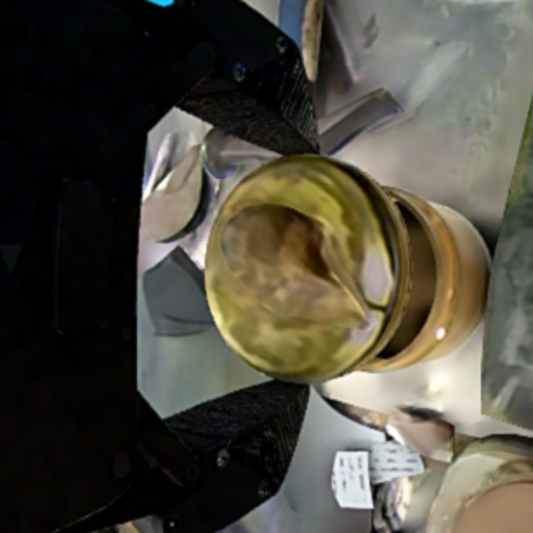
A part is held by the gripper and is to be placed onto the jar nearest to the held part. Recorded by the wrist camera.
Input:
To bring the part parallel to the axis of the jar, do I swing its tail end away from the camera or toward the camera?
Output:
away
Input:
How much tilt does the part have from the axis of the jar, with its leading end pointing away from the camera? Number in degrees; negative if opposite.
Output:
7
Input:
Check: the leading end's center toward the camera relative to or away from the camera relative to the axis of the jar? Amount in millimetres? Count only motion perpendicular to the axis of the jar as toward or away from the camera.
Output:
away, 4 mm
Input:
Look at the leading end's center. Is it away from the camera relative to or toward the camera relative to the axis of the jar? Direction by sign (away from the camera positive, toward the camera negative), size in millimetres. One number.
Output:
4
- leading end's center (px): (305, 268)
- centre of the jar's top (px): (354, 278)
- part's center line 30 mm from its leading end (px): (263, 266)
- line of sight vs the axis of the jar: 30°
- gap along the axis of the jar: 30 mm
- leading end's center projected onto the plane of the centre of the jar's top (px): (346, 271)
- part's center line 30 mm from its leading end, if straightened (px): (254, 265)
